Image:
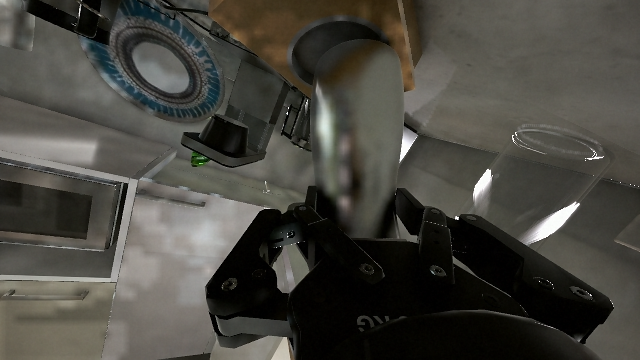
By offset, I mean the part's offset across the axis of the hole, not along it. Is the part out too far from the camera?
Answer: Yes
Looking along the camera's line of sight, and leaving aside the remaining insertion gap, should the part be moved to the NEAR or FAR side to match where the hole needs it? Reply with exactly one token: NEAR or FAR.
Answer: NEAR
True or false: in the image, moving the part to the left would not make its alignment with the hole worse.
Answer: True
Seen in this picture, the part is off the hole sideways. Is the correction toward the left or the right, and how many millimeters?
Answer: Toward the left, 17.8 mm
